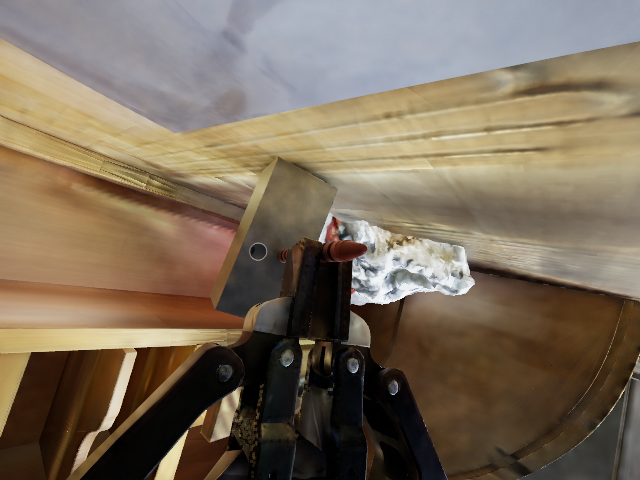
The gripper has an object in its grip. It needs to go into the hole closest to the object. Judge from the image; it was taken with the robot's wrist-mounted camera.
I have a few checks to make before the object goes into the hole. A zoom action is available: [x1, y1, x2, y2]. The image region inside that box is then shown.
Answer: [230, 210, 330, 310]
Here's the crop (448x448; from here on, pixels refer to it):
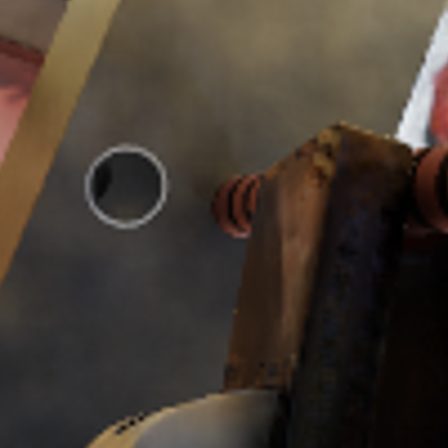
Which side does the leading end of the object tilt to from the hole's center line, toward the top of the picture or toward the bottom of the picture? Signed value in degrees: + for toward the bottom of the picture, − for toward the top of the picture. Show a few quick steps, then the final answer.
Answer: Leading end at [238, 207]
50 mm back along its center line: [395, 193]
If it were straight, that would be at [392, 242]
The difference has a component of 48.3 px toward the top of the picture
At about 10.41 px/mm, that's 48.3 / 10.41 = 4.6 mm
Its rear end leans asin(4.6 / 50) = 5° that way, so its leading end points toward the bottom of the picture
Answer: 5
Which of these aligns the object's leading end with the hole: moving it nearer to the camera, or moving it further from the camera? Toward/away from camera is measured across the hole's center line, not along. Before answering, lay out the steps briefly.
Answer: Leading end at [238, 207], hole at [126, 186]
Gap along the axis ≈ 1.2 mm
Pushed straight in, it lands at [235, 206]
Its miss has a component of 110.4 px further from the camera
Scale that way ≈ 7.51 px/mm
Offset = 110.4 / 7.51 = 14.7 mm
Answer: nearer
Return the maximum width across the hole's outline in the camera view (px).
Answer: 73 px
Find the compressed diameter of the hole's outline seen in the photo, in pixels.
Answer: 71 px
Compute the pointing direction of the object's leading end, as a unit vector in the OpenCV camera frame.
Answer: [-0.42, 0.08, 0.90]
